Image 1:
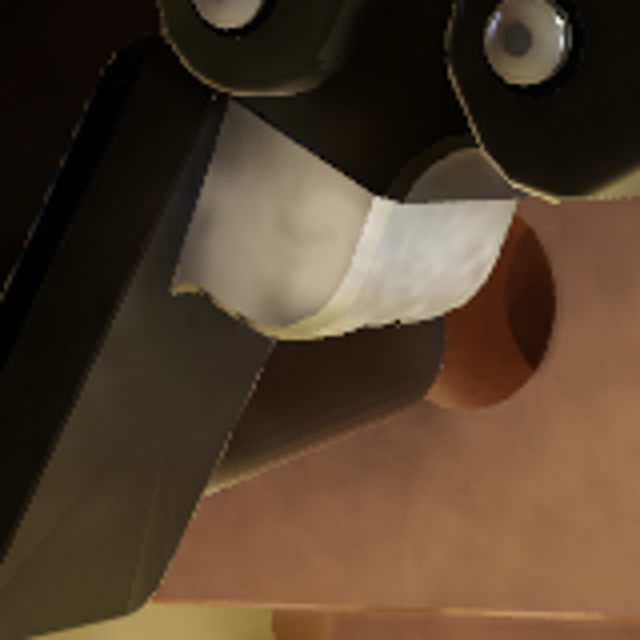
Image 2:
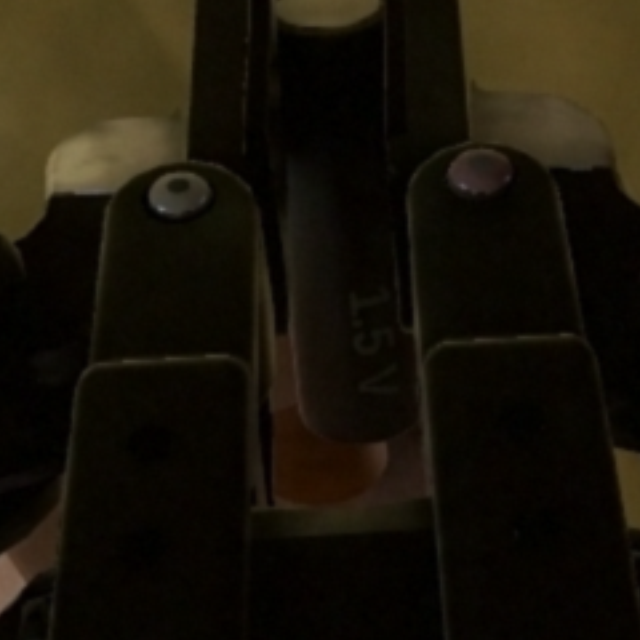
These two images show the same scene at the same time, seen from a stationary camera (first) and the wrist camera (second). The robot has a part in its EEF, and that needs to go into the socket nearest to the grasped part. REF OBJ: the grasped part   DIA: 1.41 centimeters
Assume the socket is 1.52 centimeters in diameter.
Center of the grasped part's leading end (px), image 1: [377, 316]
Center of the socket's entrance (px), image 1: [463, 301]
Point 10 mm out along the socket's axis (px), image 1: [381, 305]
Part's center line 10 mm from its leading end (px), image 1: [296, 346]
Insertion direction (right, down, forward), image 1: [0.61, -0.05, 0.79]
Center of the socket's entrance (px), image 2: [317, 452]
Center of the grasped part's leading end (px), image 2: [364, 417]
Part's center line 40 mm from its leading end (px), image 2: [336, 98]
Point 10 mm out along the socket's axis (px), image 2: [318, 386]
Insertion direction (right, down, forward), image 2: [-0.05, 0.77, 0.64]
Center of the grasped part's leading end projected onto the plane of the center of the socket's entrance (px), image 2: [364, 422]
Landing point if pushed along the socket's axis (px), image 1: [383, 316]

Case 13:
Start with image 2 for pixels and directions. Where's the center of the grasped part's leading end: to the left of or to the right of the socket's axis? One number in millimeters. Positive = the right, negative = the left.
5.1

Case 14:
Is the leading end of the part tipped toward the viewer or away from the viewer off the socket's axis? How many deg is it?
Toward, 9°

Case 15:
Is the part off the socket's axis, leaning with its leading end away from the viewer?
No

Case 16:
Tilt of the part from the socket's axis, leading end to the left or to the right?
Right

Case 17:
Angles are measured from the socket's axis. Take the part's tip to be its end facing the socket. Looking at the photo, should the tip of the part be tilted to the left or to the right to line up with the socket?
To the left.

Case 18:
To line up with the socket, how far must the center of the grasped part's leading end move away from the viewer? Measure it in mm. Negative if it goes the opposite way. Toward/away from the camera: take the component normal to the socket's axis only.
-4.6

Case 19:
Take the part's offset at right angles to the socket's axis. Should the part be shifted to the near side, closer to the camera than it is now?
Yes

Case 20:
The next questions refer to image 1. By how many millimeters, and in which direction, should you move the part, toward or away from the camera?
6.8 mm toward the camera

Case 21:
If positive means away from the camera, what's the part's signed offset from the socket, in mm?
+6.8 mm
